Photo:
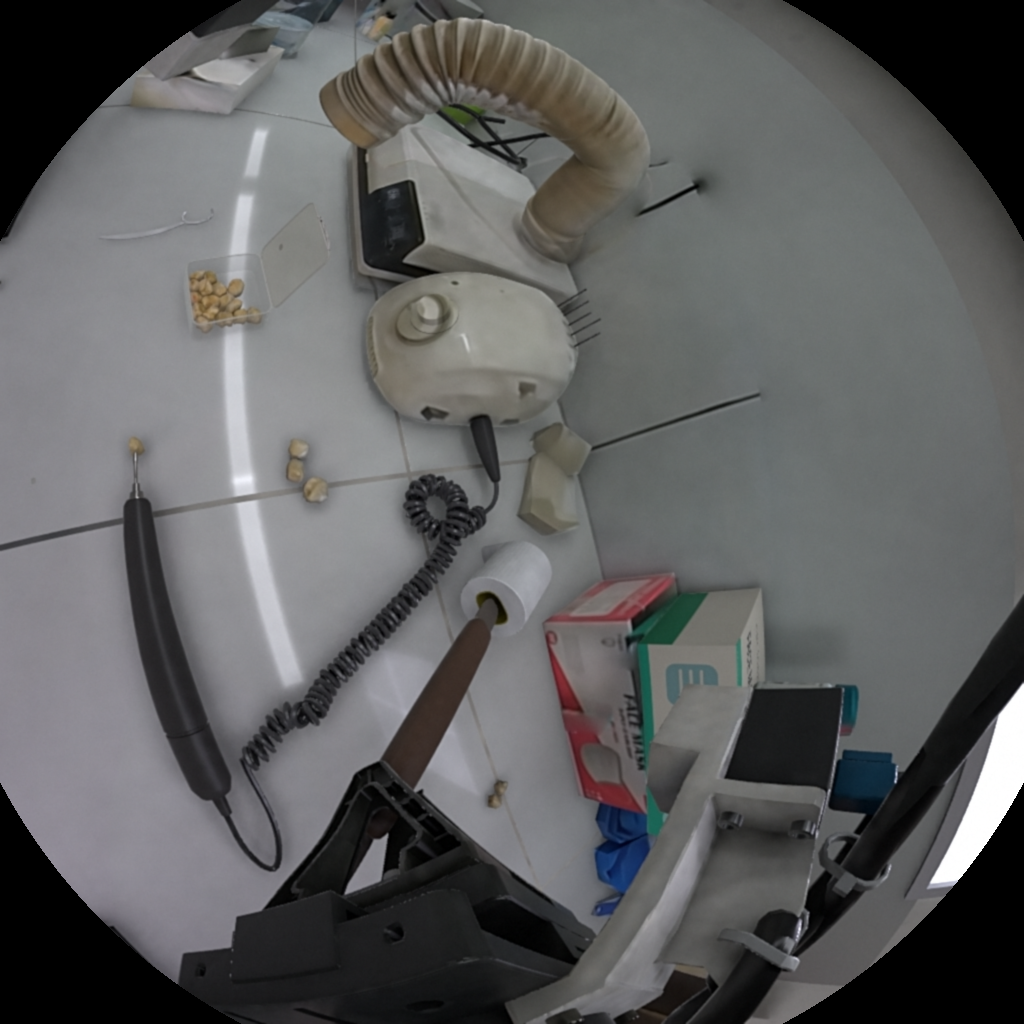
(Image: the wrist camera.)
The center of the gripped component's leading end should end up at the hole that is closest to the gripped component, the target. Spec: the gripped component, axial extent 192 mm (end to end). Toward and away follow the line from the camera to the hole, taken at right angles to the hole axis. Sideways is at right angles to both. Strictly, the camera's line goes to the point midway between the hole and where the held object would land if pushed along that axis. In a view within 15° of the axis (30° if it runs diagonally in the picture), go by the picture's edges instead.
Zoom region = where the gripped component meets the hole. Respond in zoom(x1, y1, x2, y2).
zoom(400, 550, 530, 680)
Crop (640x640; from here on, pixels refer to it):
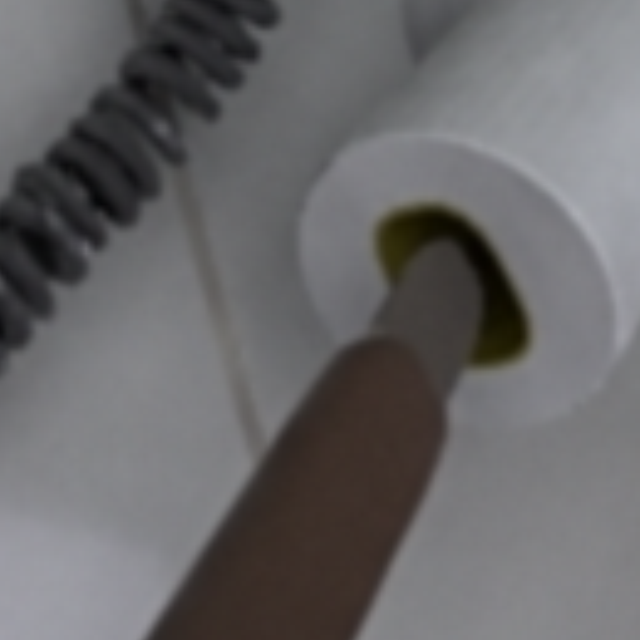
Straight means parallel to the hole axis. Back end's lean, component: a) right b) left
a
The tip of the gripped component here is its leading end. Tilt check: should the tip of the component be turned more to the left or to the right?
right
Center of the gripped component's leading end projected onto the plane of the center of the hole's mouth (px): [472, 255]
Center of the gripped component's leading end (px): [464, 265]
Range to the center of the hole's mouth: 24.5 cm
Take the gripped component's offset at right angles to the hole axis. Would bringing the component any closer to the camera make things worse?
Yes
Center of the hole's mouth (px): [452, 288]
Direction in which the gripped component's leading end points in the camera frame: [0.27, -0.37, 0.89]
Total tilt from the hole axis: 6°
